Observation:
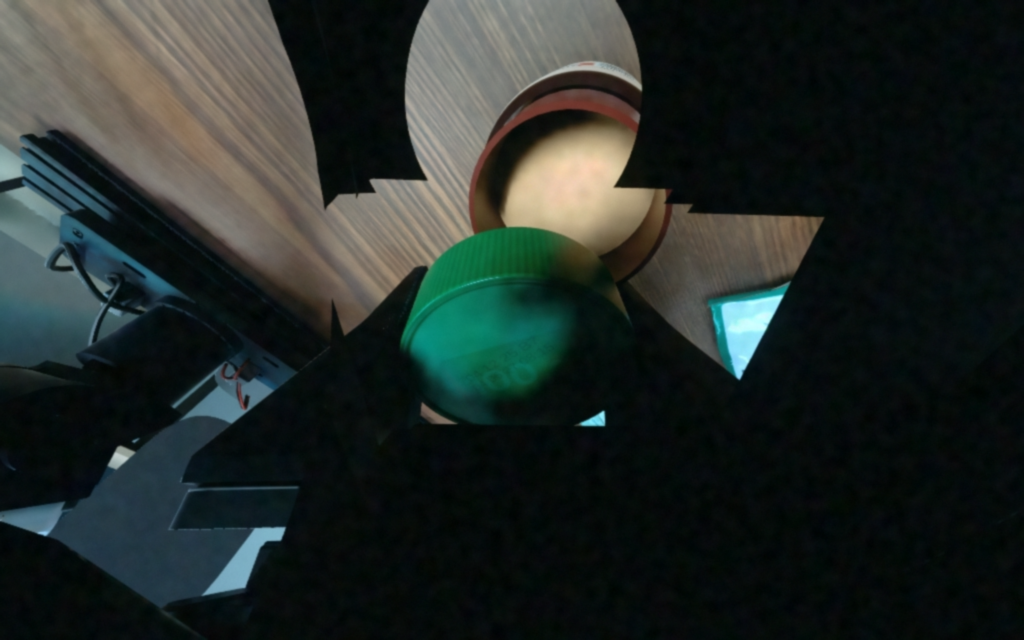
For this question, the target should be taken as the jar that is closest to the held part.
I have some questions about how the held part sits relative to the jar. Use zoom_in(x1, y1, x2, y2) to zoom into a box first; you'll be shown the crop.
zoom_in(300, 20, 760, 480)
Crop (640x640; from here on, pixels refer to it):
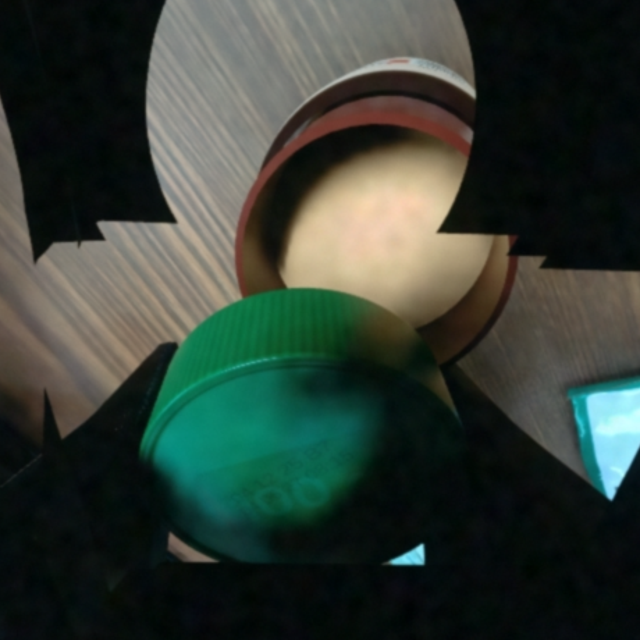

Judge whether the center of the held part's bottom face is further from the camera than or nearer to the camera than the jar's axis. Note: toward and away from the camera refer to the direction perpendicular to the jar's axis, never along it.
further

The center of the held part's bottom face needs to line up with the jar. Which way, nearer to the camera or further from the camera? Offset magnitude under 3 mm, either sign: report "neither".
nearer

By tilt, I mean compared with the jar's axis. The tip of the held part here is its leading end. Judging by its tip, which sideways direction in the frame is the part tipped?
Left

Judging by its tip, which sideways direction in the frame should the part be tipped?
Right

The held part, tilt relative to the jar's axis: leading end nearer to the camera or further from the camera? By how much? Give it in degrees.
4 degrees further

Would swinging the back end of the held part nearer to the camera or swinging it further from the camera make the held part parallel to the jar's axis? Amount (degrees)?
4 degrees further

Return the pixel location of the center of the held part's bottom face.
(302, 417)

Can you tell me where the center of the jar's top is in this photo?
(365, 278)

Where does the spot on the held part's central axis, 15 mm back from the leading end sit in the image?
(303, 461)

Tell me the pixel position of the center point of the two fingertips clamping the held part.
(302, 365)

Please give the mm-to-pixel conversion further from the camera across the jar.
4.5

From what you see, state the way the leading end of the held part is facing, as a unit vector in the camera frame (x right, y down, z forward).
[0.01, -0.65, 0.76]

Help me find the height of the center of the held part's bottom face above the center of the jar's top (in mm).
12.6

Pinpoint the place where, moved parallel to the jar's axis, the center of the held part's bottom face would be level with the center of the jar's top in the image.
(312, 386)
